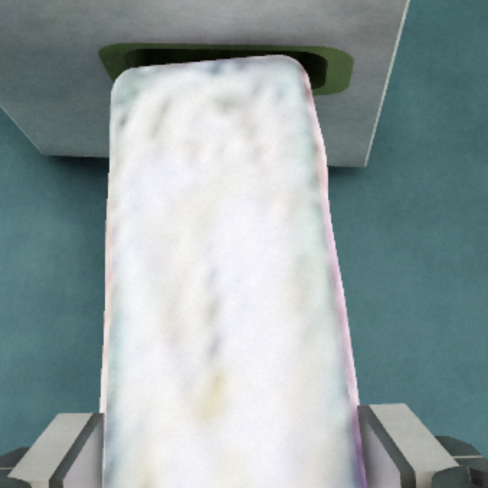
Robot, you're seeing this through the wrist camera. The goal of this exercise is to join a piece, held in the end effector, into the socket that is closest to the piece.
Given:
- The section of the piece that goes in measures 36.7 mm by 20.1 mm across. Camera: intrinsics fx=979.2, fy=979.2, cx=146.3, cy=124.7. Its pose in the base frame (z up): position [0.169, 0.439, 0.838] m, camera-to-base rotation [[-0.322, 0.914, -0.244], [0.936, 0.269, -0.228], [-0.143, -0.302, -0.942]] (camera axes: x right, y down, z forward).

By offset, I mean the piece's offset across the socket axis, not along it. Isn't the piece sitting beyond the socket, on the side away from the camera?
No

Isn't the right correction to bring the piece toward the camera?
No

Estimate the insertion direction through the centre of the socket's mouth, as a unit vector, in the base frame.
[-0.97, -0.25, 0.00]

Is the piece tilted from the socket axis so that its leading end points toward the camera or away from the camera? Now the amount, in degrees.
away, 17.3°

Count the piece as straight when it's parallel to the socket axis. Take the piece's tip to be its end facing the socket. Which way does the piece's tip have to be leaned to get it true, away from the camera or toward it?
Toward

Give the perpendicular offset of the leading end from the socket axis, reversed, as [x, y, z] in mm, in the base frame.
[-0.5, 2.1, -5.7]

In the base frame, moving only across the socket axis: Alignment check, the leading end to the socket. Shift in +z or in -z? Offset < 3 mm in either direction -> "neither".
-z

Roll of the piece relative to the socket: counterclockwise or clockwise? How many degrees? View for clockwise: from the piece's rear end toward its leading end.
clockwise, 0.9°

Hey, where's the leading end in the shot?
(210, 82)

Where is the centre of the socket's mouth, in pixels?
(226, 70)

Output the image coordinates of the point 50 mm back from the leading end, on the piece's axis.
(226, 340)

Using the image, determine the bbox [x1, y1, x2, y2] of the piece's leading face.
[122, 48, 297, 113]

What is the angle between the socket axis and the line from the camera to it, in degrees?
69.4°

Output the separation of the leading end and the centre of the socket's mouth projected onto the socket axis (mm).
4.5 mm

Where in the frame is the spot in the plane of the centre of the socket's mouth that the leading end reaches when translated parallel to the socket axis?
(212, 59)
